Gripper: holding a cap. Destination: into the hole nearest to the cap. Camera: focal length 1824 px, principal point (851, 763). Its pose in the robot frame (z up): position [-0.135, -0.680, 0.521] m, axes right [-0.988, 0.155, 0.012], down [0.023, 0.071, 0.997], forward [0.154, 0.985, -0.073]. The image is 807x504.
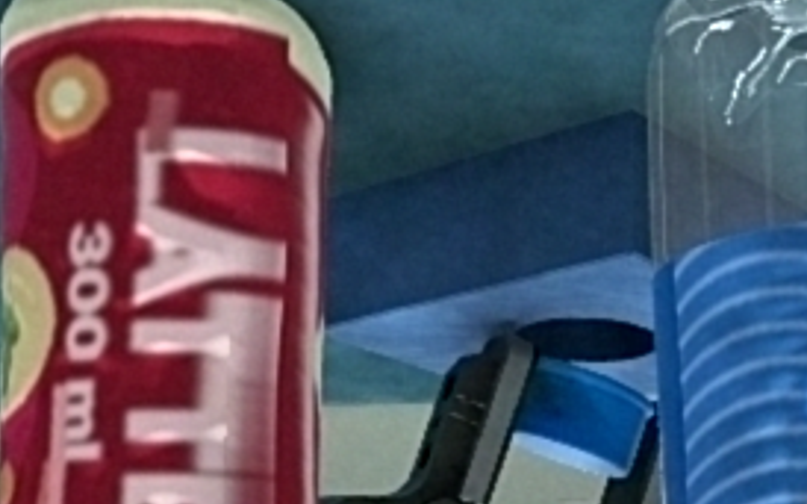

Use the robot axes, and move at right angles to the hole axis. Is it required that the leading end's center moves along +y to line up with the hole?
Yes

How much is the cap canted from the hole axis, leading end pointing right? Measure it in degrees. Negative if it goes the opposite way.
18

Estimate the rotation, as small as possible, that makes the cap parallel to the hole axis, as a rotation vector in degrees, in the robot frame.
[-2, -18, 0]

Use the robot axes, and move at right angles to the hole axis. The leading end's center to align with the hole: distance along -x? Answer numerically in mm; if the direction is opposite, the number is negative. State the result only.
-0.8

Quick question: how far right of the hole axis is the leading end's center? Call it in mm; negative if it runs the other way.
-0.1

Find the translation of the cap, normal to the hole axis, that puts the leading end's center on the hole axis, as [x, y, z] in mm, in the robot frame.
[0.8, 2.8, 0.0]

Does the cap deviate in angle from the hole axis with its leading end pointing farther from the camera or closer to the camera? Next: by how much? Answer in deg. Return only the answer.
Closer, 3°

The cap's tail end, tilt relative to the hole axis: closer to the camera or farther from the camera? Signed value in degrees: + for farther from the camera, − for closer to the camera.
3

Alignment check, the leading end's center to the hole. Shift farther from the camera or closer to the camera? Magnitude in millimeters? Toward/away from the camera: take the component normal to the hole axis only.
Can't tell exactly from this view: probably between 5.0 mm closer and 5.0 mm farther. I'd look again from closer, or from another side.
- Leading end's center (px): (587, 381)
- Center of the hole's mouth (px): (588, 340)
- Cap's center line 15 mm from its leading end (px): (567, 444)
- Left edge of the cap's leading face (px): (517, 357)
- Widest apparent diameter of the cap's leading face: 146 px
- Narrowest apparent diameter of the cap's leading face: 30 px
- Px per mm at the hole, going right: 4.4
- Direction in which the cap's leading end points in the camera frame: [0.30, -0.95, 0.06]
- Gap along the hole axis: 10.4 mm
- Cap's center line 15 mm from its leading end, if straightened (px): (587, 446)
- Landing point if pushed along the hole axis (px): (587, 336)
